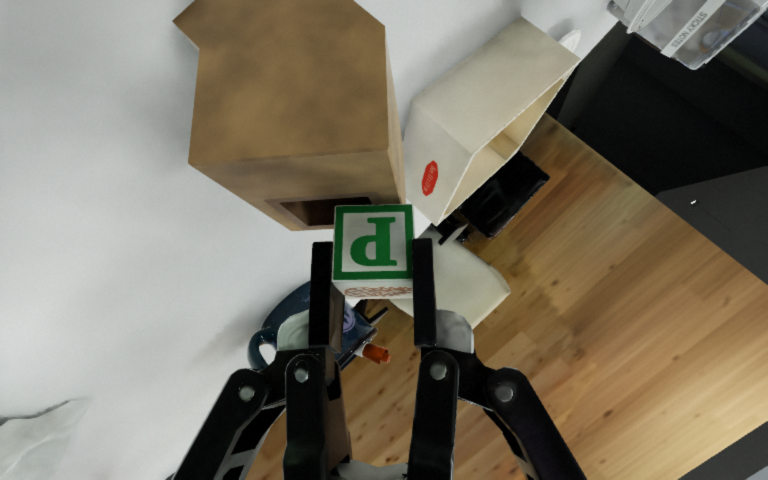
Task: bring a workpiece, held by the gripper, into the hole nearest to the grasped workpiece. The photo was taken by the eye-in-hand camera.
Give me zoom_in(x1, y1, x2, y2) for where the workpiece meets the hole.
zoom_in(220, 100, 530, 410)
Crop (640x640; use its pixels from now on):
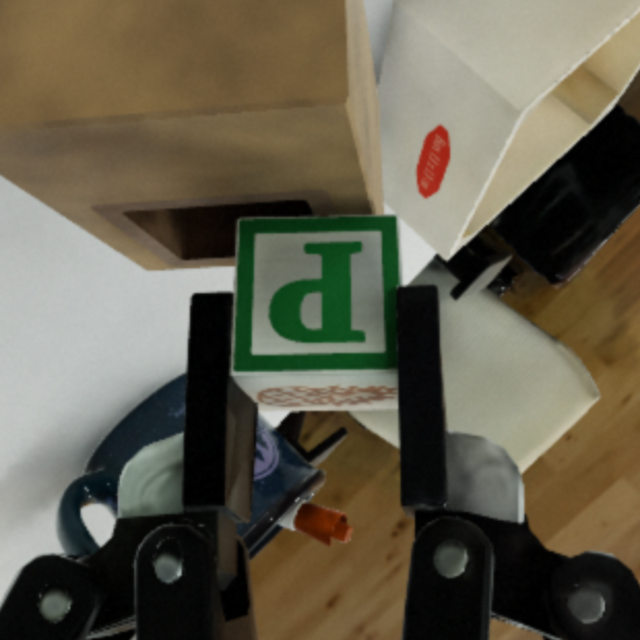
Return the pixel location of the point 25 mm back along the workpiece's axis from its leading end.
[322, 370]
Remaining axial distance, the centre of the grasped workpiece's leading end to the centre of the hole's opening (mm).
2.7 mm
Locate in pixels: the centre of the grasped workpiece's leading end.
[321, 248]
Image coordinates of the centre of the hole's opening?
[236, 233]
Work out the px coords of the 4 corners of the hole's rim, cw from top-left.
[120, 211], [306, 199], [331, 251], [181, 260]
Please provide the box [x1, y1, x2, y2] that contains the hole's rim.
[120, 199, 331, 260]
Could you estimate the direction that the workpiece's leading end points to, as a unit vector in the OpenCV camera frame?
[-0.01, -0.93, 0.37]
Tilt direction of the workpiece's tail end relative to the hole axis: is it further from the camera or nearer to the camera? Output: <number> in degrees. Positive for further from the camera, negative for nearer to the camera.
-8
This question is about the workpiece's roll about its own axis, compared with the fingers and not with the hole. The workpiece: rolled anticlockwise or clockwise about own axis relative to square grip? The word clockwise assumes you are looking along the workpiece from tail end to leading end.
Clockwise
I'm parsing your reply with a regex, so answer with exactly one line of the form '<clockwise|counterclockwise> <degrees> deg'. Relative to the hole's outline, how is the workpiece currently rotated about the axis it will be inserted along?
clockwise 6 deg
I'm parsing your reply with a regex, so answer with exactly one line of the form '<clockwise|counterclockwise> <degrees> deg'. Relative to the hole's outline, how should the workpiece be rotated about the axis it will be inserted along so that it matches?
counterclockwise 6 deg
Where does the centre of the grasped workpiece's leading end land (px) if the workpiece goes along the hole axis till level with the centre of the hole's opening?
[321, 234]
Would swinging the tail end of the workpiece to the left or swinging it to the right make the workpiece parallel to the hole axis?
Right
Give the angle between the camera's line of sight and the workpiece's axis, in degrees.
65°
